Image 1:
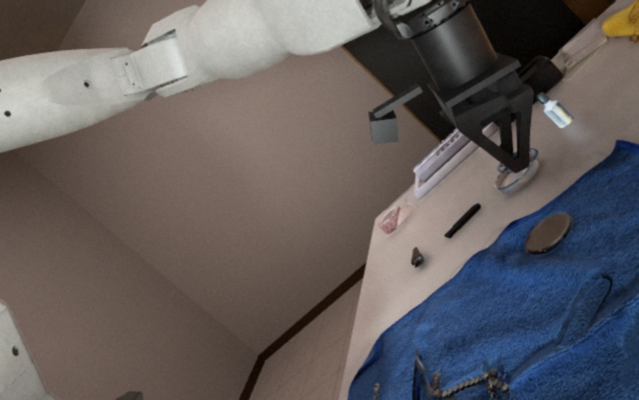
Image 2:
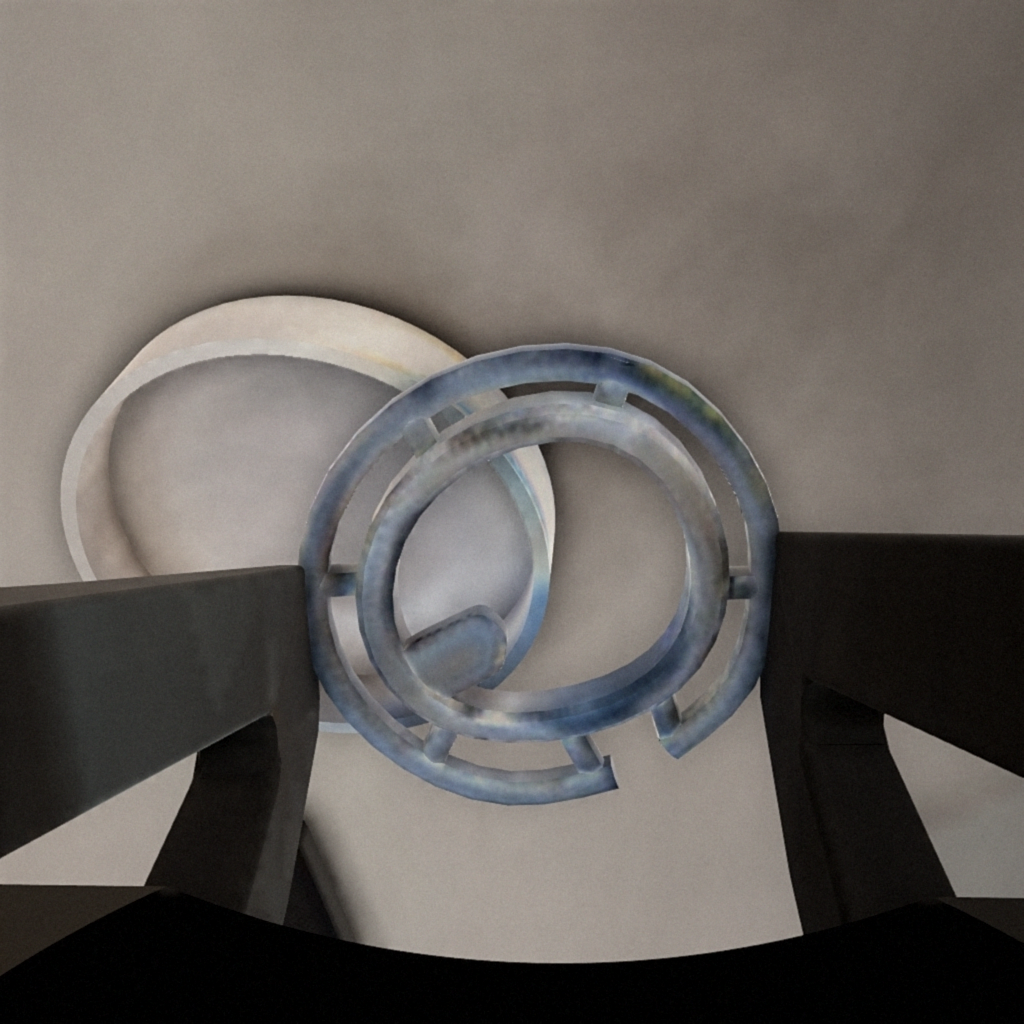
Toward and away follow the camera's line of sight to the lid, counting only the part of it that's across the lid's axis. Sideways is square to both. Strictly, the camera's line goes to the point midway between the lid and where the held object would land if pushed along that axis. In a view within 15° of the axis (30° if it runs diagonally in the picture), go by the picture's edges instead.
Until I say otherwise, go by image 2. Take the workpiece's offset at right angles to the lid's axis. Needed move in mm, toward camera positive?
-16.4 mm
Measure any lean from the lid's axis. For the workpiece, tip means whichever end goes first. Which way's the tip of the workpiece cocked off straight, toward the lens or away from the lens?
Away
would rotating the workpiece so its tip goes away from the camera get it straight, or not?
no
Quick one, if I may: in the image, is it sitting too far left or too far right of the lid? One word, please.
right
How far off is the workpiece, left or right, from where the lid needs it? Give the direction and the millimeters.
21.0 mm right
